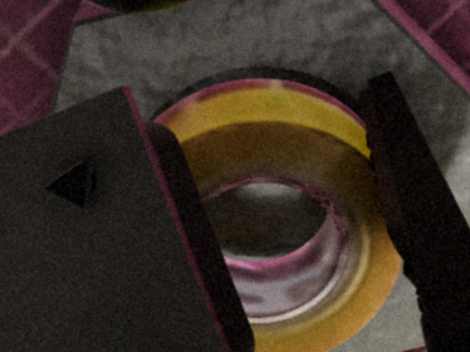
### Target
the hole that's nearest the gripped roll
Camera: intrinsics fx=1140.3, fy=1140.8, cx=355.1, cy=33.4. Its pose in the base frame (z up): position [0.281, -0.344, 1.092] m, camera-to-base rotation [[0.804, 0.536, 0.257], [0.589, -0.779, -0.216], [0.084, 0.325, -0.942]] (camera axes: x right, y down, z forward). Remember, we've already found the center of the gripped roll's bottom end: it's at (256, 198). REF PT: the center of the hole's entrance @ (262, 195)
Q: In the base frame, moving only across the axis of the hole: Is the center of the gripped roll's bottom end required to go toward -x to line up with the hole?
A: No

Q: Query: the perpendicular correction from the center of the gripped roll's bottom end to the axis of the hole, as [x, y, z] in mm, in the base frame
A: [1.9, -1.2, 0.0]

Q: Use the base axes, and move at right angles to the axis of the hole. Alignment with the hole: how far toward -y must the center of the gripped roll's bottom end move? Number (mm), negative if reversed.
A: +1.2

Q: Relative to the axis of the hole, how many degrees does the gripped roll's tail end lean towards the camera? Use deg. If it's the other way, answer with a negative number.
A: -4

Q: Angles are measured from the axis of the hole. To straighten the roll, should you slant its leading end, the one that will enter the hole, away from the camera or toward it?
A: away

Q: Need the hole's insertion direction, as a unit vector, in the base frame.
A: [0.00, 0.00, -1.00]

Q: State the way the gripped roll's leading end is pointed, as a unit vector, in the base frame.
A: [-0.07, 0.04, -1.00]

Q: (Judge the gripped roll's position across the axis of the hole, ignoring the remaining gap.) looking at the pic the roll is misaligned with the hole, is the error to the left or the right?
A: to the left

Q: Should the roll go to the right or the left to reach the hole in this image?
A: The right

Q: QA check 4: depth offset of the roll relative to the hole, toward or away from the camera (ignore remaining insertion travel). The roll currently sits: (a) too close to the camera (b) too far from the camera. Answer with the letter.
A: a
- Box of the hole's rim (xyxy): [123, 66, 398, 314]
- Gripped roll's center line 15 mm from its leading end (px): (260, 249)
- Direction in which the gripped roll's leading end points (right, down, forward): [-0.12, -0.39, 0.91]
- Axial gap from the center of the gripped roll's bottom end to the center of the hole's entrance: 5.3 mm
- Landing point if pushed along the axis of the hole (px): (256, 184)
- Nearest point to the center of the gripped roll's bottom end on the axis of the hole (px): (262, 210)
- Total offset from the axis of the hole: 2.3 mm
